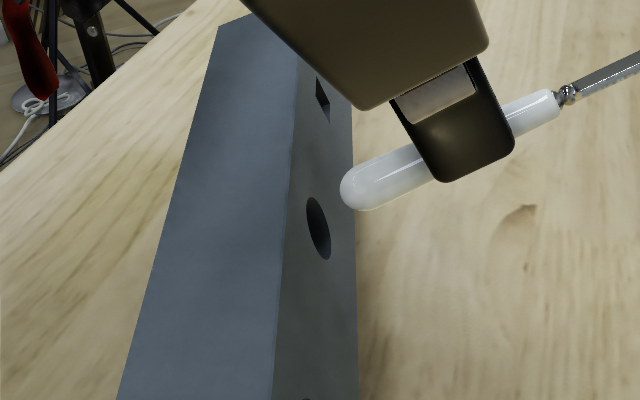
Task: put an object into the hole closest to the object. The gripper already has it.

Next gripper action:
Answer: Tilt the object's tail end 7.9 degrees toward the bottom of the picture, pivoting on its leading end. Shift the object 6 mm toward the bottom of the picture. Then guide it straight in.
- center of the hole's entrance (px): (319,228)
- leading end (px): (342,197)
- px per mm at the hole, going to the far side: 1.0
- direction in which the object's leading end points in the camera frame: [-0.87, 0.40, 0.28]
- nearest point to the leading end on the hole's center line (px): (348,219)
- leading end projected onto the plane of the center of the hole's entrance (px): (312,206)
